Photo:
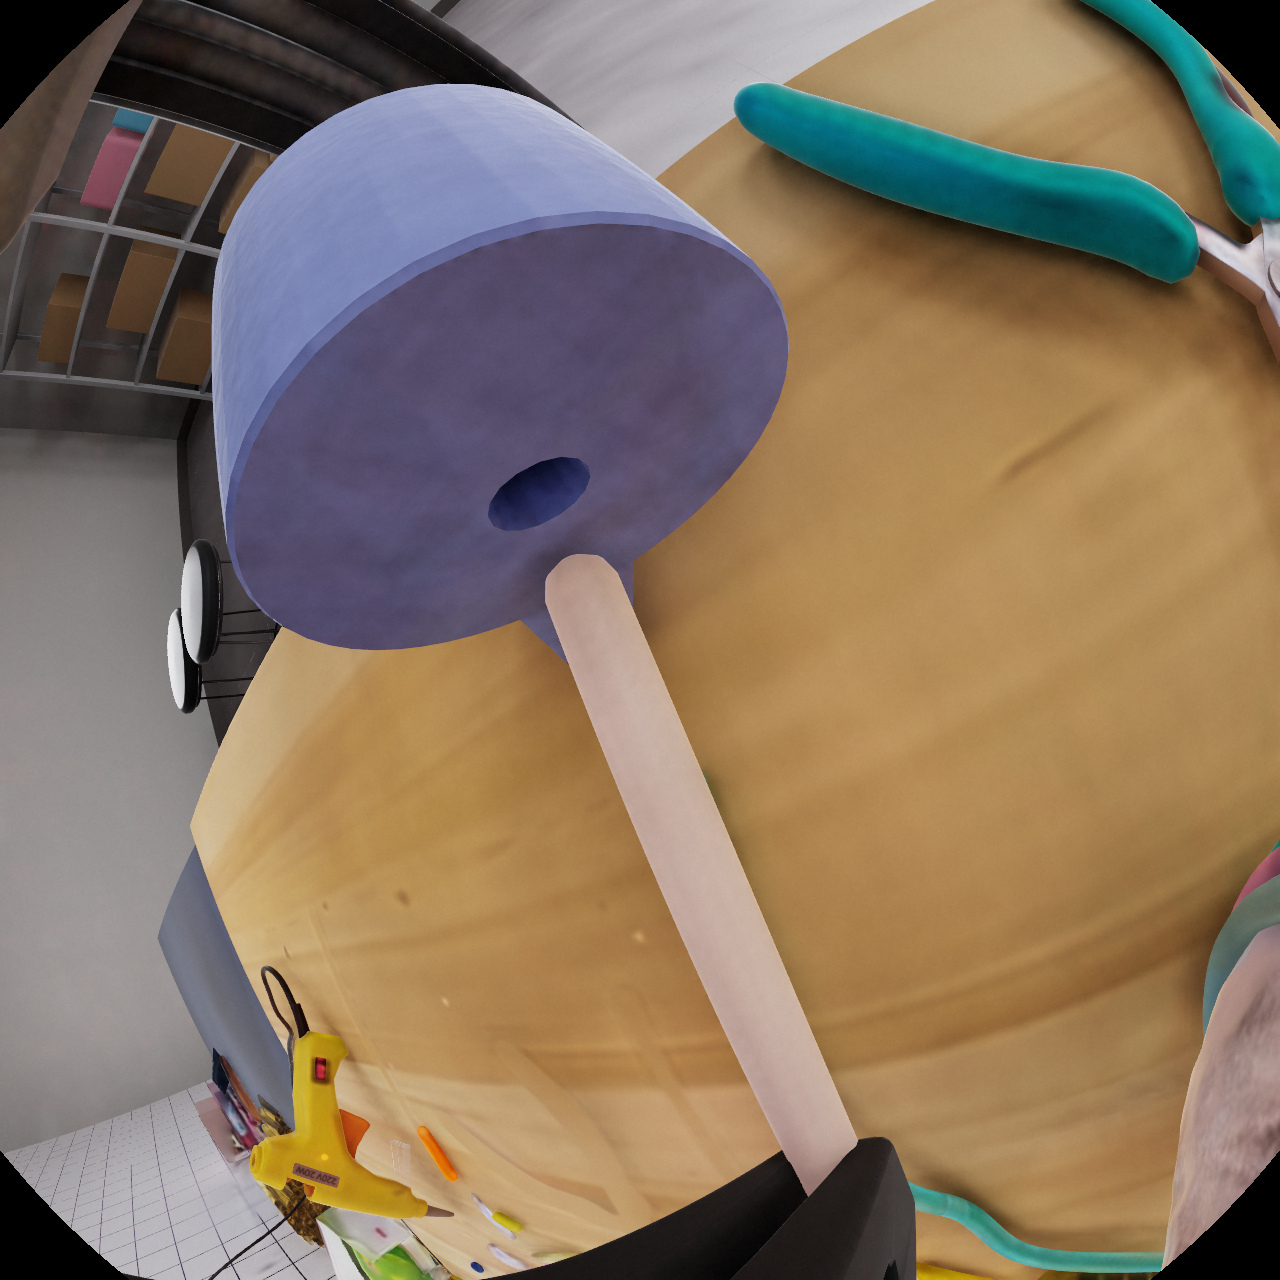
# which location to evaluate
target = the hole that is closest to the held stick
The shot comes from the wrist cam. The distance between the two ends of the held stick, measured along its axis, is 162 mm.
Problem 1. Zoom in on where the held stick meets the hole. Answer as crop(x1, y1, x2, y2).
crop(320, 360, 800, 840)
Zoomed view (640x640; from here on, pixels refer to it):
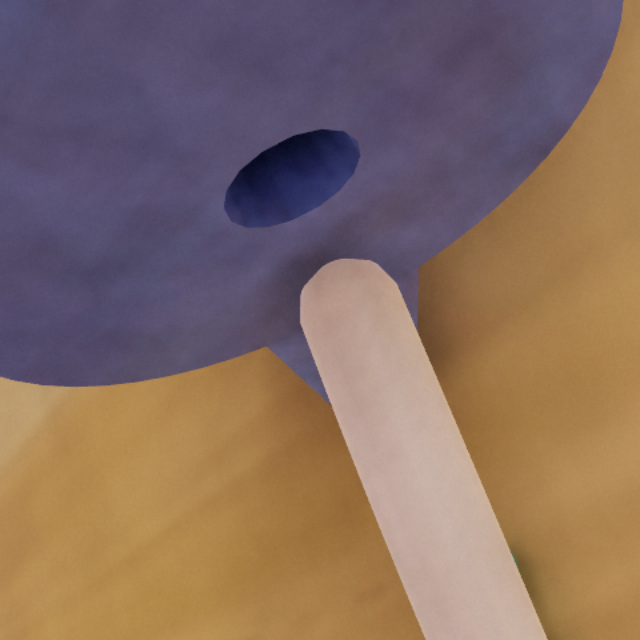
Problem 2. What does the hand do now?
Swing the held stick's rear end 6° to the right, pivoting on its leading end. Move the held stick 9.2 mm toward the viewer. Then slide it straight in.
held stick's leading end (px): (334,268)
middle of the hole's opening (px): (293,181)
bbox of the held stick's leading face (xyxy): [293, 245, 373, 289]
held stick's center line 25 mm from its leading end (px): (466,584)
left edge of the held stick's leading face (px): (295,285)
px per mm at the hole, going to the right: 15.3
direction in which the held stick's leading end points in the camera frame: [-0.39, -0.89, 0.23]
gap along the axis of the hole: 2.9 mm
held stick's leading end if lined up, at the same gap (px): (311,214)
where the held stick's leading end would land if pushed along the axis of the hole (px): (318,238)
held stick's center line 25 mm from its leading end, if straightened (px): (499,568)
